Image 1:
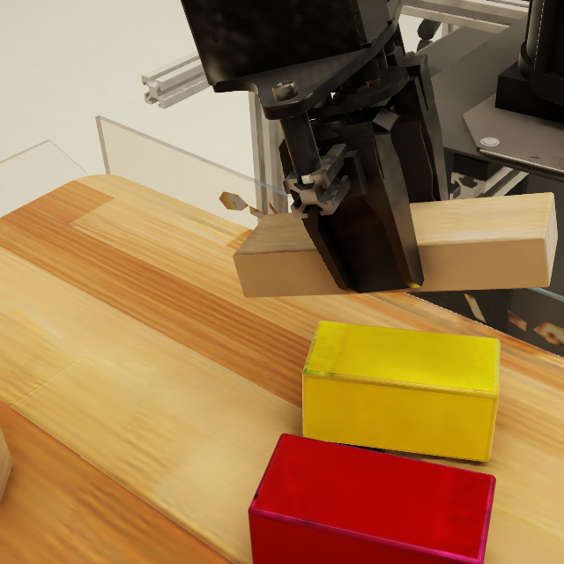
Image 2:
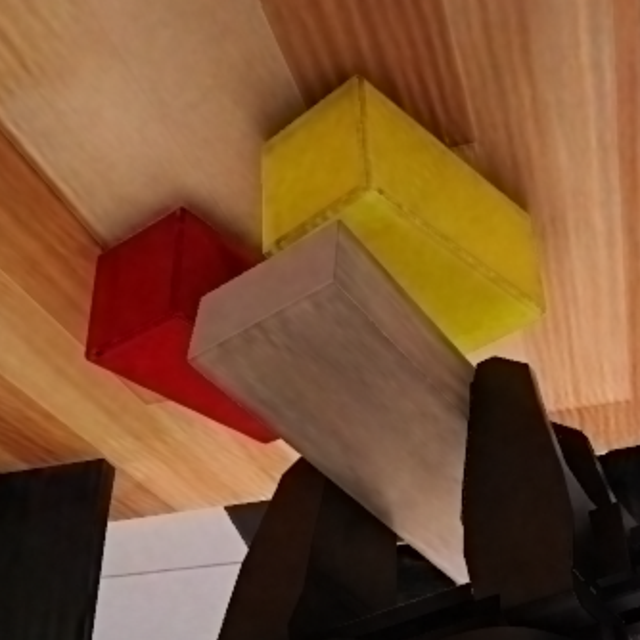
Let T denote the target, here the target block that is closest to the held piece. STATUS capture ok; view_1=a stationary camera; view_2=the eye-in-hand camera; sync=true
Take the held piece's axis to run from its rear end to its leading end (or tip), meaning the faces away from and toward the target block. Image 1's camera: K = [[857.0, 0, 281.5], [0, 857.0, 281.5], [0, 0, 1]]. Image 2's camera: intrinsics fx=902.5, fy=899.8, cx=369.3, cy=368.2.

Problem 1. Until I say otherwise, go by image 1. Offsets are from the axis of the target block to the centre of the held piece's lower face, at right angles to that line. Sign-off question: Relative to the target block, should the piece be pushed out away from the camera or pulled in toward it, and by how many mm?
In toward the camera, 3 mm
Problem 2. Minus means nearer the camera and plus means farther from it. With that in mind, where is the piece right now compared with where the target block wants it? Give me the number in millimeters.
+3 mm
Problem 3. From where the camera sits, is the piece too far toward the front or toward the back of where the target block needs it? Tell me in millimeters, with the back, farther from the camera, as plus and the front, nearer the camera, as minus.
+3 mm
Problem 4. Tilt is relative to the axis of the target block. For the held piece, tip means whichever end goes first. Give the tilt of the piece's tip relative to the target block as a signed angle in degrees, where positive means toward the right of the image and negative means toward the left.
+12.0°
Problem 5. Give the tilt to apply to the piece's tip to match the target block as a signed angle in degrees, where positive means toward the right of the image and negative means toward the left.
-12.0°
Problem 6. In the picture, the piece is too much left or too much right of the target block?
Too much left
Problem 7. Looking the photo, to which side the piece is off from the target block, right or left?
Left
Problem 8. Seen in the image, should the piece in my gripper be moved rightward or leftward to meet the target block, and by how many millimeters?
Rightward, 3 mm
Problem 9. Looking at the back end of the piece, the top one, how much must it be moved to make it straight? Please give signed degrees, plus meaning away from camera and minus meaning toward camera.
-7.3°
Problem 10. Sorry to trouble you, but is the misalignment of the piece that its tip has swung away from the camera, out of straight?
No
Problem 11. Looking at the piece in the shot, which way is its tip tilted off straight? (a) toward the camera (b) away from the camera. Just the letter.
a
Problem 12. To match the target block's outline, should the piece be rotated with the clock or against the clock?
against
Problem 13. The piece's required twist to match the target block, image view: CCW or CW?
CCW
